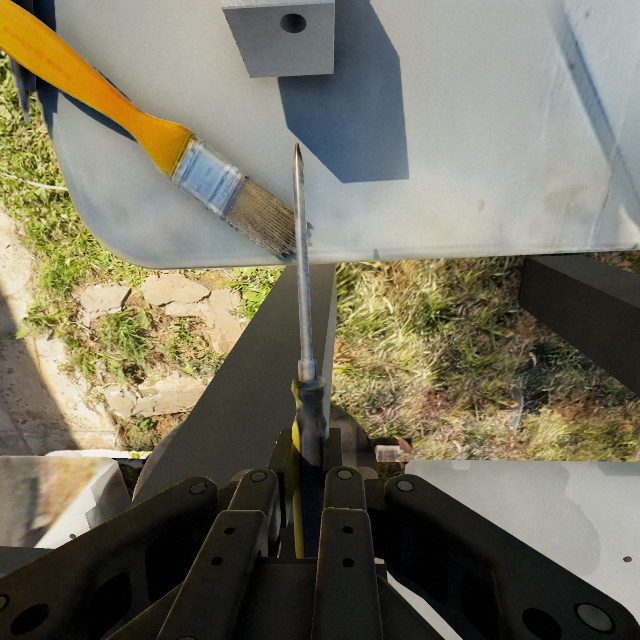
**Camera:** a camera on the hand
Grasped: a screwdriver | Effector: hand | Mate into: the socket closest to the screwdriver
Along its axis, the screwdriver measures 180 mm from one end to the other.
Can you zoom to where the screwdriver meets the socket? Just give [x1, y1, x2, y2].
[100, 0, 390, 290]
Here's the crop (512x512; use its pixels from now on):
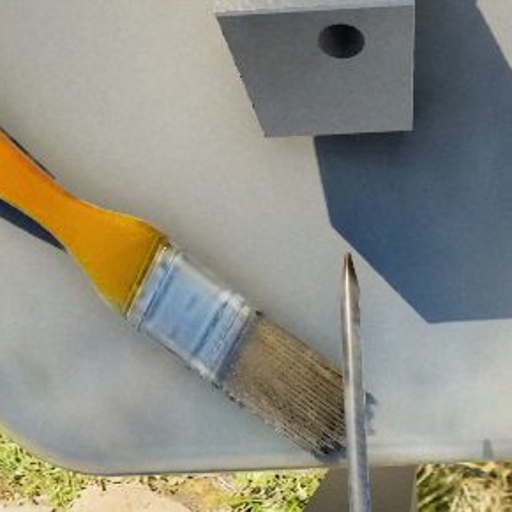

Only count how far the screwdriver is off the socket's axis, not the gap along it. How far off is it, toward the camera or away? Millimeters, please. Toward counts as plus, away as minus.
-5.6 mm

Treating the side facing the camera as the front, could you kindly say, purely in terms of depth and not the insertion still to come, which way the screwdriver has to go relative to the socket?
Toward the front

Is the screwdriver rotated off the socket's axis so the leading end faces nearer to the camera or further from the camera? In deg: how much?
1° nearer

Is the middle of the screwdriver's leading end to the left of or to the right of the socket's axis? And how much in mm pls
0.4 mm left

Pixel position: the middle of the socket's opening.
(341, 41)

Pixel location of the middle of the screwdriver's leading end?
(348, 253)

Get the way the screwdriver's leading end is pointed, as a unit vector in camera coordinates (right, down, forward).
[-0.03, -0.99, -0.17]

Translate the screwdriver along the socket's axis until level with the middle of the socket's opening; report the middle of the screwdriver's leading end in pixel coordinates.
(340, 61)
